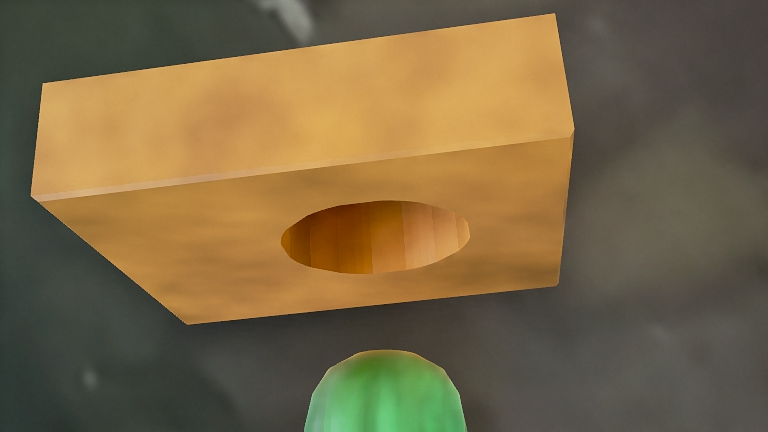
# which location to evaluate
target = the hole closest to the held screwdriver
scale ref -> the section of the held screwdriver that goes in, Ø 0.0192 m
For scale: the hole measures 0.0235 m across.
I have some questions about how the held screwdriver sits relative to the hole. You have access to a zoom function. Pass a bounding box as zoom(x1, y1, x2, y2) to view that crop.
zoom(230, 102, 560, 432)
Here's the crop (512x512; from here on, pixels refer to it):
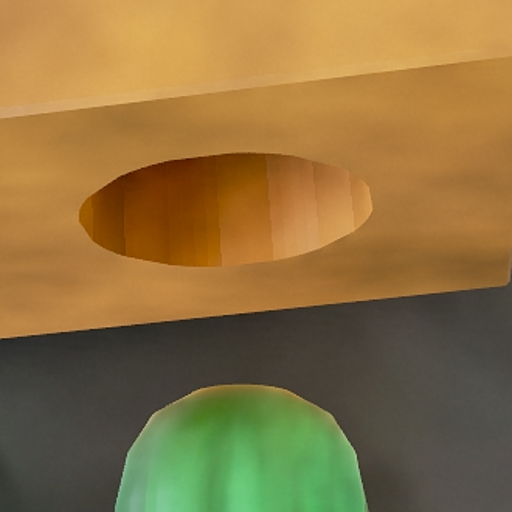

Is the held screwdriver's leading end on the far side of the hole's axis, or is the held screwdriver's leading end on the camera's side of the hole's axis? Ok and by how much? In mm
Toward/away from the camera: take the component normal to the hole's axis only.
Far side, 4 mm

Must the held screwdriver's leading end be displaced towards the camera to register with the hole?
Yes

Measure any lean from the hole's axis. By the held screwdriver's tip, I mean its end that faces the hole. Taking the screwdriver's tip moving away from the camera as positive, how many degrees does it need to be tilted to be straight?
2°

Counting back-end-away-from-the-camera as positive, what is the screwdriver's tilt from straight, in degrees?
2 degrees

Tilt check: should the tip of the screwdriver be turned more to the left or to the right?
left

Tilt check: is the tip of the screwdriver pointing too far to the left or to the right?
right

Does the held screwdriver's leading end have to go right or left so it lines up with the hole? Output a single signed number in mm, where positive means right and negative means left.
0

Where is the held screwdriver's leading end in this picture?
(242, 391)

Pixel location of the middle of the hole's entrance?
(226, 215)

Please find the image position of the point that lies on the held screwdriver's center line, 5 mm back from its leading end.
(242, 454)

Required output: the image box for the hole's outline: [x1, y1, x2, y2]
[78, 152, 372, 266]

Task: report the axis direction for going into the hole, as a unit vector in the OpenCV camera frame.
[-0.06, -0.91, 0.40]

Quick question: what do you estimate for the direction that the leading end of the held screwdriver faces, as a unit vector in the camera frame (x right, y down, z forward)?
[0.00, -0.93, 0.37]

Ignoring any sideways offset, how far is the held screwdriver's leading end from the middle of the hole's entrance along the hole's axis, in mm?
14 mm

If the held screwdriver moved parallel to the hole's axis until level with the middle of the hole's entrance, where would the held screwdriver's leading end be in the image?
(231, 231)
